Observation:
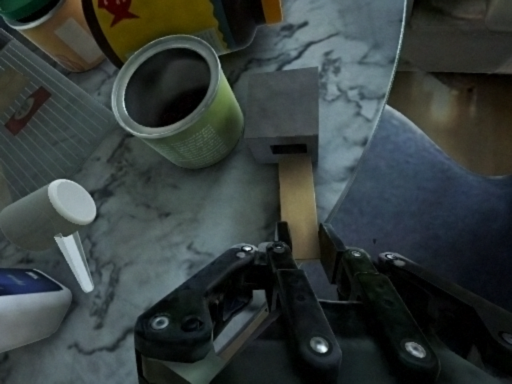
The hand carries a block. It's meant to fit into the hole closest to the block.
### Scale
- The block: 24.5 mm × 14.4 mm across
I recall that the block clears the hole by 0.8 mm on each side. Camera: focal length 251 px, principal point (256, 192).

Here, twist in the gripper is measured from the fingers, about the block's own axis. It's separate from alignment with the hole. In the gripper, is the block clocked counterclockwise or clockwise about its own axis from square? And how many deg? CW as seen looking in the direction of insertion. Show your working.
Across its leading end, its midline runs from (278, 163) to (310, 160)
Square in the fingers, that would run from (278, 161) to (310, 162)
So it's rolled about 11° counterclockwise
Final answer: 11 degrees counterclockwise

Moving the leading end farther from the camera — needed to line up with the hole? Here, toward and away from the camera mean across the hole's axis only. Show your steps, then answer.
Leading end at (294, 161), hole at (288, 149)
Gap along the axis ≈ 3.9 mm
Pushed straight in, it lands at (294, 157)
Its miss has a component of 7.9 px farther from the camera
Scale that way ≈ 0.55 px/mm
Offset = 7.9 / 0.55 = 14.4 mm
Final answer: no

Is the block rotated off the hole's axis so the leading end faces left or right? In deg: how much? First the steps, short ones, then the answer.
Leading end at (294, 161)
50 mm back along its center line: (299, 224)
If it were straight, that would be at (293, 225)
The difference has a component of 5.7 px right
At about 1.42 px/mm, that's 5.7 / 1.42 = 4.0 mm
Its back end leans asin(4.0 / 50) = 5° that way, so its leading end points left
Final answer: 5 degrees left

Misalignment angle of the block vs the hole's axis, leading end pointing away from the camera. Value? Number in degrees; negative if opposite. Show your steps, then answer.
If it were straight, the block would be seen about 68° from end-on
It's seen about 60° from end-on
Its back end leans 68 - 60 = 8° closer to the camera, so its leading end points farther from the camera
Final answer: 8

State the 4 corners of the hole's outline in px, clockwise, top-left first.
(269, 145), (306, 143), (307, 153), (272, 154)

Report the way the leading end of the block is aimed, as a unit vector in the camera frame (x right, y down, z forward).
[0.00, -0.92, 0.39]

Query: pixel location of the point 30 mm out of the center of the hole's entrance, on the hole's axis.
(287, 188)
